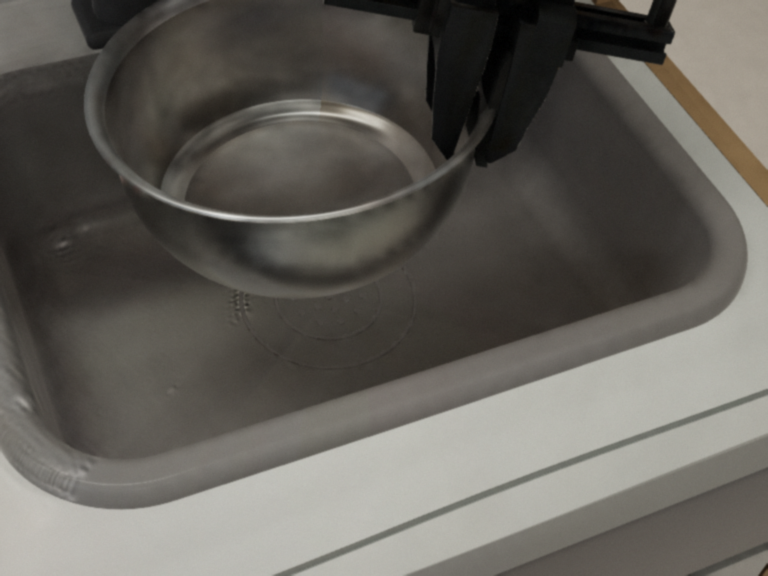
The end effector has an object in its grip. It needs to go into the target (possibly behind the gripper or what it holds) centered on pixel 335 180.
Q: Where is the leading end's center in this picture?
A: (301, 200)
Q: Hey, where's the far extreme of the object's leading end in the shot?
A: (306, 115)
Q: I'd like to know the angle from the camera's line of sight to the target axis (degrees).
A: 44.7 degrees
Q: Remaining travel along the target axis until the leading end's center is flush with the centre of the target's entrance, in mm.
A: 3.5 mm
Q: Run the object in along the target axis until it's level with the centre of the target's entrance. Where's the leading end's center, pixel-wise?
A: (301, 208)
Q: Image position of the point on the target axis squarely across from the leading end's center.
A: (335, 173)
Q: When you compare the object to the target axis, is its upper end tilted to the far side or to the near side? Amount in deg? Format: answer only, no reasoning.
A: far side, 1.0 degrees
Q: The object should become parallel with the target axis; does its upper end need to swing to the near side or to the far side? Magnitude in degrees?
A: near side, 1.0 degrees
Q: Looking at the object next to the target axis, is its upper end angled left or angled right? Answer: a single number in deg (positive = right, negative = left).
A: -3.5
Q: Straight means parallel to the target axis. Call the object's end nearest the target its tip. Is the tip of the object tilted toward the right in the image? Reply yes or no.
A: yes
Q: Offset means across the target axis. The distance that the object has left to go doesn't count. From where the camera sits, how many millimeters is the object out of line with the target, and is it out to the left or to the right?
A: 10.7 mm, to the left
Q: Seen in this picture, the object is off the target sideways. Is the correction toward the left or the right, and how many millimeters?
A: Toward the right, 10.7 mm
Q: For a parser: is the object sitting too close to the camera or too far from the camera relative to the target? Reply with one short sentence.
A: It is too close to the camera.
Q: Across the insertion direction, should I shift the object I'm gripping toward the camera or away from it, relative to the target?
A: I should shift it away from the camera.
